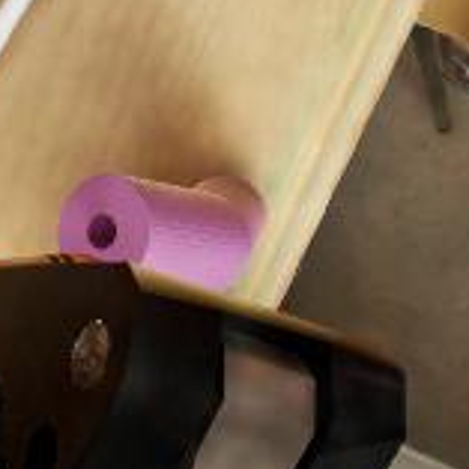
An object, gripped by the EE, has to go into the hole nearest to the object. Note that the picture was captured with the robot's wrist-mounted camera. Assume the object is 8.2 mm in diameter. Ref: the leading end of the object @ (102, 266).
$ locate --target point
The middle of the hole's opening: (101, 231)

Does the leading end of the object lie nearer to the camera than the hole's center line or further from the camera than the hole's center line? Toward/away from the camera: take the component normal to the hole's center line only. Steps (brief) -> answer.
Leading end at (102, 266), hole at (101, 231)
Gap along the axis ≈ 3.6 mm
Pushed straight in, it lands at (111, 267)
Its miss has a component of 13.8 px nearer to the camera
Scale that way ≈ 3.27 px/mm
Offset = 13.8 / 3.27 = 4.2 mm
Answer: Nearer

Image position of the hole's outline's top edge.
(103, 213)

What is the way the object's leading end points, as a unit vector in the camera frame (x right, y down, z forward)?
[0.64, -0.03, 0.77]
